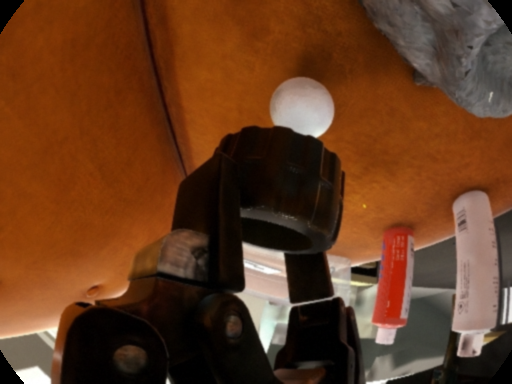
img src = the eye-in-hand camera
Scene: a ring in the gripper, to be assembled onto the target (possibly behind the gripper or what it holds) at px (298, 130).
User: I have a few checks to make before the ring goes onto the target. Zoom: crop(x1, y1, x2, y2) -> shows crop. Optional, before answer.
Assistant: crop(160, 50, 380, 270)
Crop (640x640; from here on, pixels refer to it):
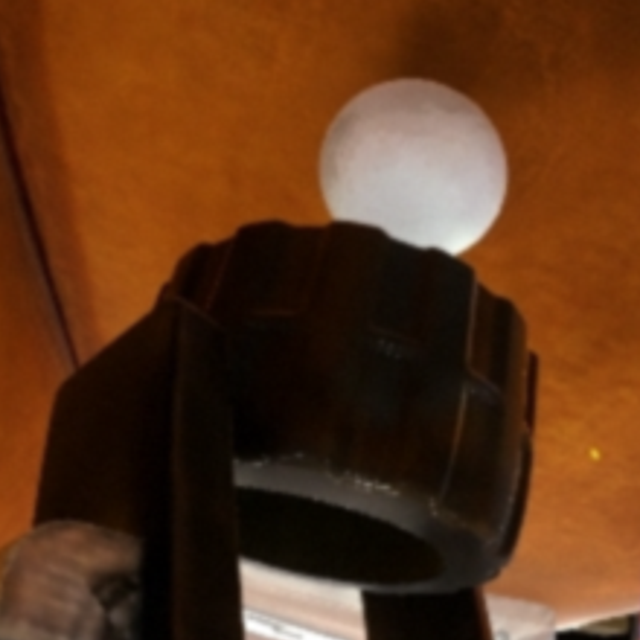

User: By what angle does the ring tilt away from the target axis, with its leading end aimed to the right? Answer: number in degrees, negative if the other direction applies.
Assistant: 0

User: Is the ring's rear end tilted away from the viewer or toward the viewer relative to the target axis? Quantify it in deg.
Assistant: 0°

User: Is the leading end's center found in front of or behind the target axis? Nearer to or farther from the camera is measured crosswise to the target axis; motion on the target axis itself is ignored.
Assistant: Behind

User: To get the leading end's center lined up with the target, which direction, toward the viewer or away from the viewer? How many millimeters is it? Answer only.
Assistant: Toward, 4.2 mm

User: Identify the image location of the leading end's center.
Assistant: [344, 355]

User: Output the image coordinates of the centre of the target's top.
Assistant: [402, 234]

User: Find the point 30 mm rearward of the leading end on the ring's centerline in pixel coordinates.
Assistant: [302, 532]

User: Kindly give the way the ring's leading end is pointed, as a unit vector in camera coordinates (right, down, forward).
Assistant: [0.24, -0.87, 0.44]

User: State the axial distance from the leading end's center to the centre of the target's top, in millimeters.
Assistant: 25.4 mm
